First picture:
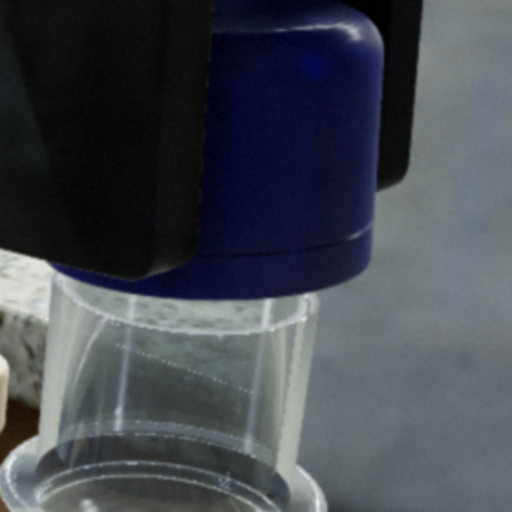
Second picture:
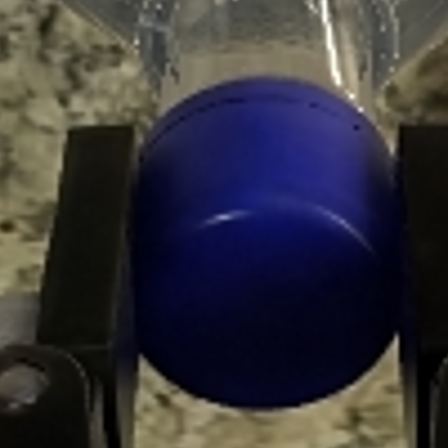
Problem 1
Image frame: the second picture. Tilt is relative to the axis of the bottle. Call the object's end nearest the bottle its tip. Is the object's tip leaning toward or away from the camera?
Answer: It's leaning away from the camera.
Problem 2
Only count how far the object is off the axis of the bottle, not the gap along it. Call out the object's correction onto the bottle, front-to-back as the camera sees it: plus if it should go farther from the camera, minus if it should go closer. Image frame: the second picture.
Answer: -1.9 mm
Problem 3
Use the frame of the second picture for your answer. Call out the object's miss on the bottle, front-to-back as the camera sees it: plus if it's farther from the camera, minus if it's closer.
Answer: +1.9 mm
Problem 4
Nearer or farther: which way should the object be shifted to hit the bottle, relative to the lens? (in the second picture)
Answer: Nearer
